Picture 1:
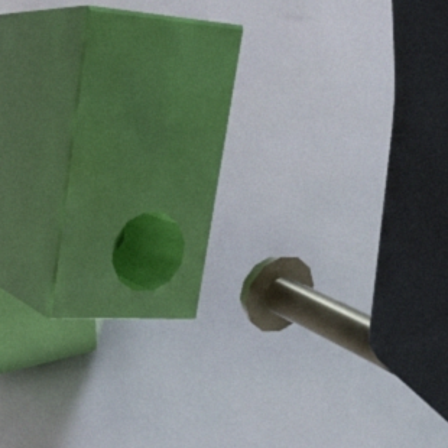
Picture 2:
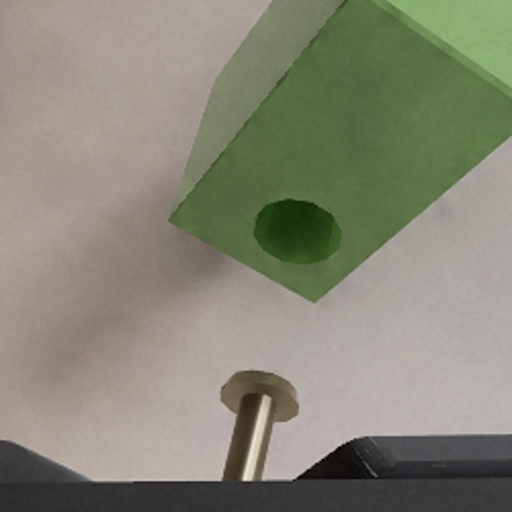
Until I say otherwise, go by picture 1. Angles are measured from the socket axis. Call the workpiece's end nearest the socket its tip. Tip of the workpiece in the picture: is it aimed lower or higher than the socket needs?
higher
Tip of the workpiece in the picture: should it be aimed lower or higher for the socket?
lower
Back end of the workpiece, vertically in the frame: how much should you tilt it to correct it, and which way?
4°, up
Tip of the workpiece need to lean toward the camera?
No
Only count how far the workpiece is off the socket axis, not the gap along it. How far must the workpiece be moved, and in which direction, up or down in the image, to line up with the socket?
1 mm down
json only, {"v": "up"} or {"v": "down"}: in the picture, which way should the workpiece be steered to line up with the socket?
{"v": "down"}
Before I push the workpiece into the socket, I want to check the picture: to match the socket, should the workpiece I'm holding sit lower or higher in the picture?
lower
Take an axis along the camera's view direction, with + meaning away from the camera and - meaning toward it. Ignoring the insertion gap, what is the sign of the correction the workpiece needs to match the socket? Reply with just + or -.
+
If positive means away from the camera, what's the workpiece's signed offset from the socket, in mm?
-1 mm
